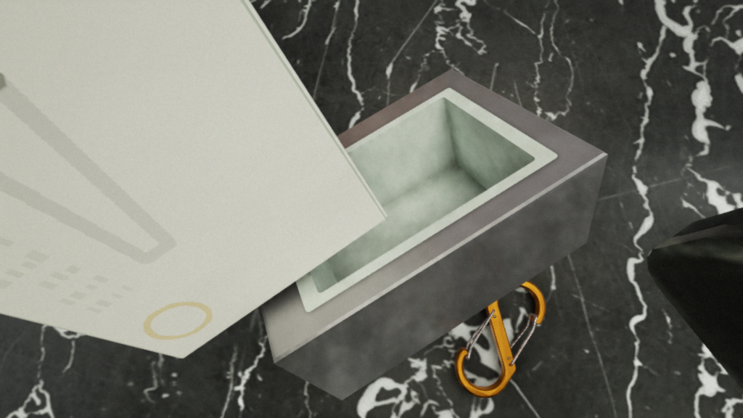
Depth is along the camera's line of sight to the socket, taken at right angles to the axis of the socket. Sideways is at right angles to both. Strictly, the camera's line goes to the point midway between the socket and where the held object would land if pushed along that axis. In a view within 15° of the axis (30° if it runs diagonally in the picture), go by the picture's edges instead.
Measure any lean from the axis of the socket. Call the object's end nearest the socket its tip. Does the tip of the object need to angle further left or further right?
Further left

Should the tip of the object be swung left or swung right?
It should be swung left.

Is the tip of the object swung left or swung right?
It's swung right.

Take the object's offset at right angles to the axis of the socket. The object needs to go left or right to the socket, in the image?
Right

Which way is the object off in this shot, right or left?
It's off to the left.

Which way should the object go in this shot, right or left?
It should go right.

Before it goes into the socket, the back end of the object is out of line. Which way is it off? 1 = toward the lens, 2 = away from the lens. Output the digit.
1

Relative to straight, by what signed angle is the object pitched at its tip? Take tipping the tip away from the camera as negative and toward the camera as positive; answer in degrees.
-3°
